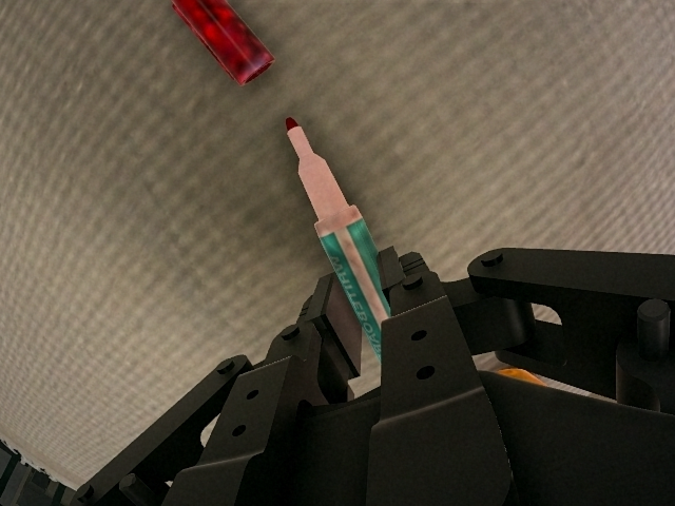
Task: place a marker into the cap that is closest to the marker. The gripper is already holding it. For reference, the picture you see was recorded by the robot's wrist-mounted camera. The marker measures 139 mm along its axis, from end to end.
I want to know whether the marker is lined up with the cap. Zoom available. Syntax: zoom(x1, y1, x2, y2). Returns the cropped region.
zoom(190, 30, 380, 220)
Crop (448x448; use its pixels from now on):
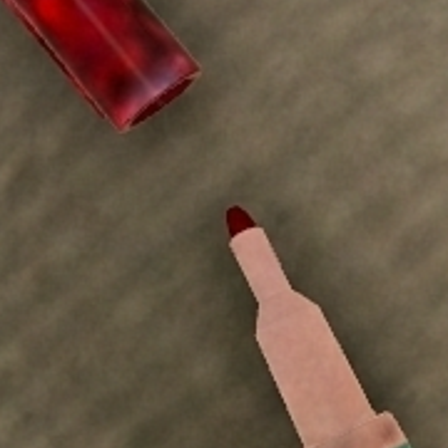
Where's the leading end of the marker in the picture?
[232, 208]
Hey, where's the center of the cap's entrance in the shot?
[161, 102]
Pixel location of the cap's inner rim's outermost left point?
[130, 126]
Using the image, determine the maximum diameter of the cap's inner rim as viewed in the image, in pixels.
78
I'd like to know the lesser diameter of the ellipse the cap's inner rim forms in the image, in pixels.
10
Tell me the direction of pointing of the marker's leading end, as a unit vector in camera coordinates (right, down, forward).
[-0.43, -0.90, -0.12]
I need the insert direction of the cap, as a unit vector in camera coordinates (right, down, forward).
[-0.58, -0.71, -0.40]
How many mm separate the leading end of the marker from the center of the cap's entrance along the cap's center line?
19.7 mm
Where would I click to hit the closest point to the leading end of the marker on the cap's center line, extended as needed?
[241, 201]
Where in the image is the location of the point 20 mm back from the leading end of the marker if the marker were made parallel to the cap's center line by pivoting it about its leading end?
[313, 312]
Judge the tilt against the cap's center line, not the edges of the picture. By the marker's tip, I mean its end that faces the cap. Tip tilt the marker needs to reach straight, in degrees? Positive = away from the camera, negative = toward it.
-18°
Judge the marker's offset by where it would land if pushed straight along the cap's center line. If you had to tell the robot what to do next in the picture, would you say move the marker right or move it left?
I'd say move it right.
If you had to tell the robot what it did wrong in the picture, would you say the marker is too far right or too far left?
I'd say it's too far left.
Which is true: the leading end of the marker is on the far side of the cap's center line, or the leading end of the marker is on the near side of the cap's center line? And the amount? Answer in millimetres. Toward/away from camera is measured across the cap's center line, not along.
Hard to tell from this view: probably between 9.0 mm to the near side and 4.0 mm to the far side. A closer look or another angle would help.
